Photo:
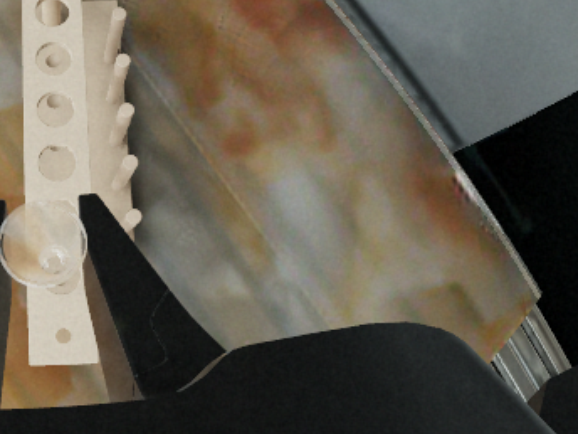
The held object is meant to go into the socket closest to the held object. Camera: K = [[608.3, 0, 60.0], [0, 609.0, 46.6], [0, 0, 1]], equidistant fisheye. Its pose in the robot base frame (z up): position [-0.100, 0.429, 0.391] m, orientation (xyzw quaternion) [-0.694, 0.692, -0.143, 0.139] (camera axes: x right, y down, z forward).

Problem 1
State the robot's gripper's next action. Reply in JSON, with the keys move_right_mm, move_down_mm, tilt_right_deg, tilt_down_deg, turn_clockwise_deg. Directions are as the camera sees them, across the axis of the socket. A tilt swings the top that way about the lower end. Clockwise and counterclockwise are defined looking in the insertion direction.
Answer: {"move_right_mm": 3.2, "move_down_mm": 6.4, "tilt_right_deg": 1, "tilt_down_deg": -2, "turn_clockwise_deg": 0}
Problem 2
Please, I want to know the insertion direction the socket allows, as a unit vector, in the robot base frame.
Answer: [0.00, 0.00, -1.00]
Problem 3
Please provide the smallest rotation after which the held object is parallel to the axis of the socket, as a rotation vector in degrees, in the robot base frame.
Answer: [1, 2, 0]
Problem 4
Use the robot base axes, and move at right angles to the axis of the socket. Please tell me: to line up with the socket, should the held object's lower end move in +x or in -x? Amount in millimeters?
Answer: -x, 6.4 mm
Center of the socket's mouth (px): (61, 274)
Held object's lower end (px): (54, 259)
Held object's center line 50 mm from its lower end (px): (53, 257)
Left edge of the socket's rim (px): (41, 274)
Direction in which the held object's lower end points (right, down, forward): [0.00, 0.36, 0.93]
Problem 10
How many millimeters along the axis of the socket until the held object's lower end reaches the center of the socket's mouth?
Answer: Can't tell exactly when looking along the axis: probably 10 to 41 mm. A side view would help.
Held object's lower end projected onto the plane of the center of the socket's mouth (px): (54, 261)
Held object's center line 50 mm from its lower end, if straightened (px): (54, 253)
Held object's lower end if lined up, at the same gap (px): (61, 273)
